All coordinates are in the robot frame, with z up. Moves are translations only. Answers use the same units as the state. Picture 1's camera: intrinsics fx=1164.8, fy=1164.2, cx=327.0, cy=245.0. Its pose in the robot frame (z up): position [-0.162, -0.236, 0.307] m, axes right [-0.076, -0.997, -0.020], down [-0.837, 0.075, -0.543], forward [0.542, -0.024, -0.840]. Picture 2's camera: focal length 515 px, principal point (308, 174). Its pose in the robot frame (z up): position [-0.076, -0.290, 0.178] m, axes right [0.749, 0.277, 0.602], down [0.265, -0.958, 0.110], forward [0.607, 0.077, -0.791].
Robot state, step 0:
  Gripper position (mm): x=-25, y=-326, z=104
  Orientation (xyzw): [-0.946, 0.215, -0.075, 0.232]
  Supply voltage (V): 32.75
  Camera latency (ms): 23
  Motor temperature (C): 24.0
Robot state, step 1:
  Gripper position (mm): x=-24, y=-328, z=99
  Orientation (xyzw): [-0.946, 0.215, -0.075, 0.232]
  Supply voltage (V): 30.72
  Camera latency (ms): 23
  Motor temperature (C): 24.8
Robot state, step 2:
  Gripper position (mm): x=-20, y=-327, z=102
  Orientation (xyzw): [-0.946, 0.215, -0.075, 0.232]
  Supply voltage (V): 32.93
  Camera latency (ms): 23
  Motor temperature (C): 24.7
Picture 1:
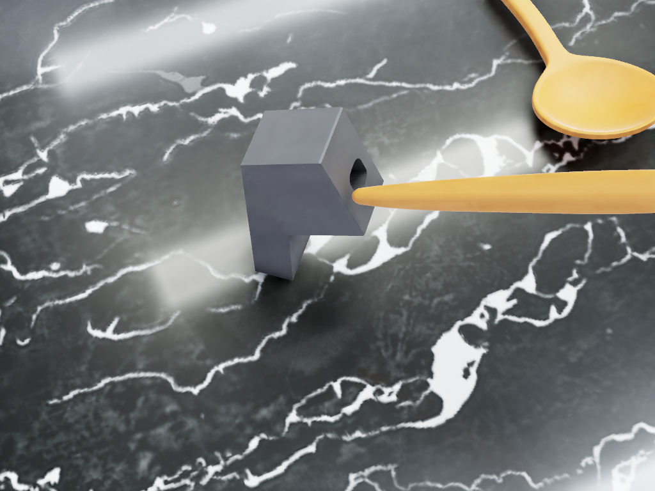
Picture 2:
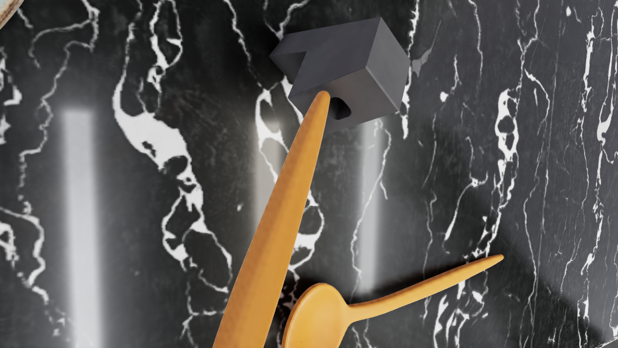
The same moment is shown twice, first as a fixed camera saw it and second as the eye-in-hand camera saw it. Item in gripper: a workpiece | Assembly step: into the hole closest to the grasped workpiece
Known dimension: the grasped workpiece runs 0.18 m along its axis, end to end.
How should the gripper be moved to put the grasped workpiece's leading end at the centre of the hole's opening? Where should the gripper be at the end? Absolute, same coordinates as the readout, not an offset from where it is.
x=-12, y=-329, z=99
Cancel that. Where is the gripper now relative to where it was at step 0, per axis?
x=5, y=-1, z=-2
